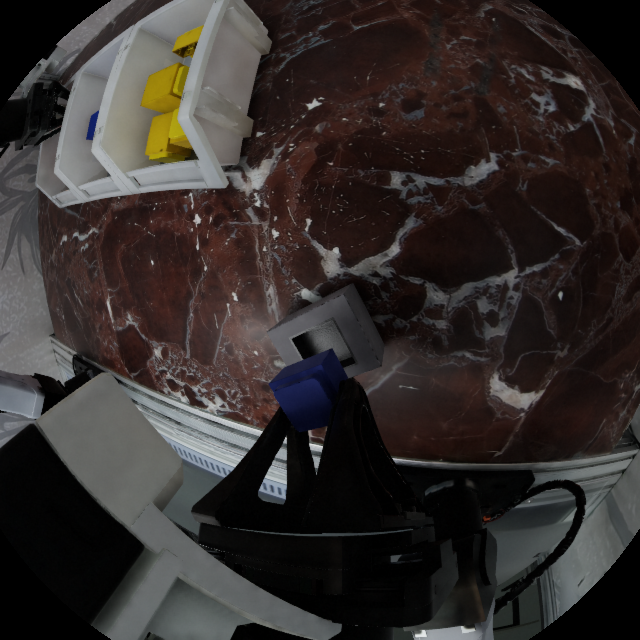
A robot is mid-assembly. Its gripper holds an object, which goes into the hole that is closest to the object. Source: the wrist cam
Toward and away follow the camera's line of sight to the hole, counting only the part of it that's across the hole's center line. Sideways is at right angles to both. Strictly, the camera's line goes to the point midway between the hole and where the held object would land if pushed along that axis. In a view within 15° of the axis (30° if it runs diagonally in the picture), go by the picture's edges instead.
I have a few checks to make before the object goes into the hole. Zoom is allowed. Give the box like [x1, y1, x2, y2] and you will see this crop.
[250, 270, 410, 430]
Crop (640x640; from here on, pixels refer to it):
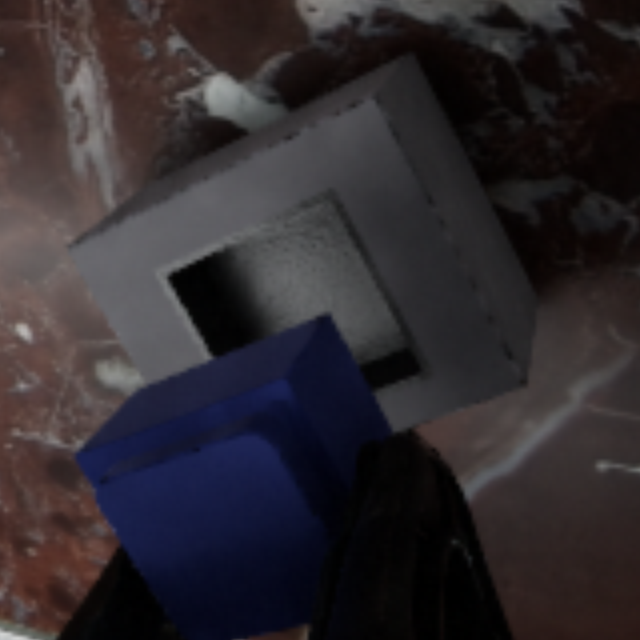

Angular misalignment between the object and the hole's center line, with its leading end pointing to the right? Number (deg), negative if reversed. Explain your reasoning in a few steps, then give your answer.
Leading end at [283, 452]
20 mm back along its center line: [234, 531]
If it were straight, that would be at [237, 536]
The difference has a component of 5.0 px to the left
At about 8.27 px/mm, that's 5.0 / 8.27 = 0.6 mm
Its tail end leans asin(0.6 / 20) = 2° that way, so its leading end points to the right
Answer: 2

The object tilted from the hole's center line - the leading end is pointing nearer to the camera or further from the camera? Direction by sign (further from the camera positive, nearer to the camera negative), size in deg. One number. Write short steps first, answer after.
If it were straight, the object would be seen about 36° from end-on
It's seen about 35° from end-on
Its tail end leans 36 - 35 = 1° nearer to the camera, so its leading end points further from the camera
Answer: 1

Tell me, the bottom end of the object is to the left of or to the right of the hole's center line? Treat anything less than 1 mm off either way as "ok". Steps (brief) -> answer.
Leading end at [283, 452], hole at [291, 323]
Gap along the axis ≈ 37.0 mm
Pushed straight in, it lands at [344, 337]
Its miss has a component of 51.9 px to the right
Scale that way ≈ 5.96 px/mm
Offset = 51.9 / 5.96 = 8.7 mm
Answer: right

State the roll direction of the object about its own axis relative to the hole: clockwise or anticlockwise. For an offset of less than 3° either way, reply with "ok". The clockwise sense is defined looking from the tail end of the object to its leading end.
ok

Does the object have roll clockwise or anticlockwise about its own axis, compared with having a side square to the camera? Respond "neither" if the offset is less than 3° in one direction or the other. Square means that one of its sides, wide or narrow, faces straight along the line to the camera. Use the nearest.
clockwise

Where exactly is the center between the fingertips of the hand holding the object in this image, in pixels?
[293, 507]

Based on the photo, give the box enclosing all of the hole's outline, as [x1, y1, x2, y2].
[164, 199, 423, 433]

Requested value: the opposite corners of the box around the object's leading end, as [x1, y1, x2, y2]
[134, 311, 437, 570]

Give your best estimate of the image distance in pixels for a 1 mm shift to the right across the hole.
5.9

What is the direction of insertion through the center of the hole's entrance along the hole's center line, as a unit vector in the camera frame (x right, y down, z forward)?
[0.28, -0.31, 0.91]

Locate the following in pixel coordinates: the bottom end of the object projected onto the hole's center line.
[220, 434]
